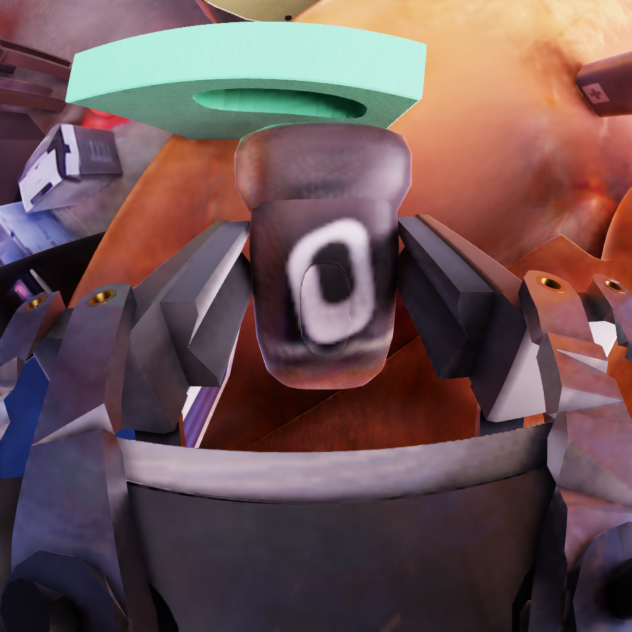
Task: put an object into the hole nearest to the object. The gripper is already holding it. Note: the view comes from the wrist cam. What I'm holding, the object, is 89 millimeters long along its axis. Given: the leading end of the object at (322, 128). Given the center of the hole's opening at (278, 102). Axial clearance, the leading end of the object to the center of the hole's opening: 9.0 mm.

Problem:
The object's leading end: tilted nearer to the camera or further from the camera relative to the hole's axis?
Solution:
further

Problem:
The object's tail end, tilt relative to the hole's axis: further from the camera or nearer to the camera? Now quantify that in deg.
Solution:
nearer, 2 degrees

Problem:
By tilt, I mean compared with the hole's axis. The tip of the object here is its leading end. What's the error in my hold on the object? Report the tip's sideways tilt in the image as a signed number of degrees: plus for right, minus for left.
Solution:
-8°

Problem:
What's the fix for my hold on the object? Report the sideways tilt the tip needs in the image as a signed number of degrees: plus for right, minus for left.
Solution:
8°

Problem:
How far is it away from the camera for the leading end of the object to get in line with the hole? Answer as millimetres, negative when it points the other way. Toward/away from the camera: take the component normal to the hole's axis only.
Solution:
6.7
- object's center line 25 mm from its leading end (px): (323, 204)
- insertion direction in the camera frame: [0.12, -0.92, -0.38]
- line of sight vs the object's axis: 77 degrees
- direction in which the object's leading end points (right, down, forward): [-0.02, -0.93, -0.37]
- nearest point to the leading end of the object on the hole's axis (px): (275, 127)
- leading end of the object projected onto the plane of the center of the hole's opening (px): (326, 102)
